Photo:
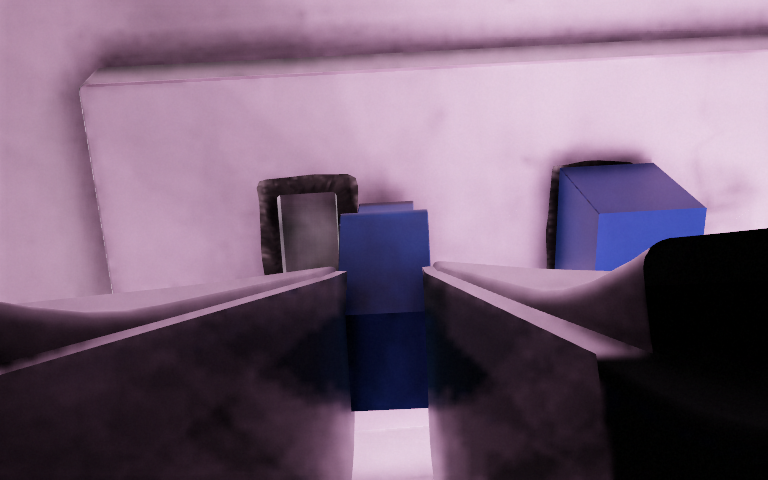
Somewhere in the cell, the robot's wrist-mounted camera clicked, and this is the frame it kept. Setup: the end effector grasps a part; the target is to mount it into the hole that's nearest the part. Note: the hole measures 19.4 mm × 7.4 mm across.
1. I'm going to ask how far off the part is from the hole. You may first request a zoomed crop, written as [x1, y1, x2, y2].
[200, 90, 540, 430]
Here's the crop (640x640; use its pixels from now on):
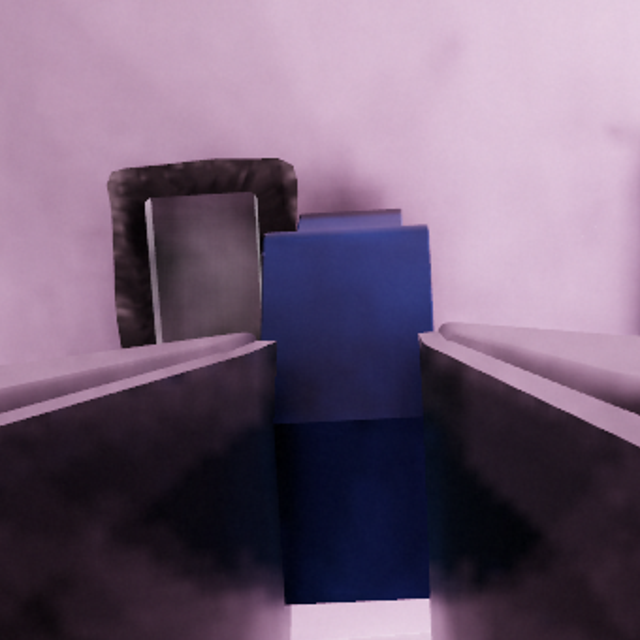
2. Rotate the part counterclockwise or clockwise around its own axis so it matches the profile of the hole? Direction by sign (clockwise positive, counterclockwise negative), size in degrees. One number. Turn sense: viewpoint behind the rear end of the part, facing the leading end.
1
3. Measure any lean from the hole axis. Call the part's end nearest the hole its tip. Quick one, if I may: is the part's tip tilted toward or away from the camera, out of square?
Away
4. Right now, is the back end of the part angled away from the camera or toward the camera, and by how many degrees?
Toward the camera, 8 degrees
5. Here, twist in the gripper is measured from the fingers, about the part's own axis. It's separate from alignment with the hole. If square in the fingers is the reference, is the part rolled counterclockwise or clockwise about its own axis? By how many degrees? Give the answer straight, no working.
counterclockwise, 1°
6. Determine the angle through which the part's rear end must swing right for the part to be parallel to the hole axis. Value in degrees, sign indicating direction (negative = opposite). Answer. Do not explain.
5
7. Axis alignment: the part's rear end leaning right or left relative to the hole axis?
left
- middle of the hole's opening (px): [210, 331]
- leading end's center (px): [359, 350]
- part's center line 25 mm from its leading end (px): [354, 500]
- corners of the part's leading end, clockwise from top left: [299, 213], [401, 208], [415, 481], [318, 486]
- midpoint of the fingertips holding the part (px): [344, 402]
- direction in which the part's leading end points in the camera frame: [0.02, -0.26, 0.96]
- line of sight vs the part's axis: 18°
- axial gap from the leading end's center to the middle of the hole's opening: 4.2 mm
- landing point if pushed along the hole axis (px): [353, 324]
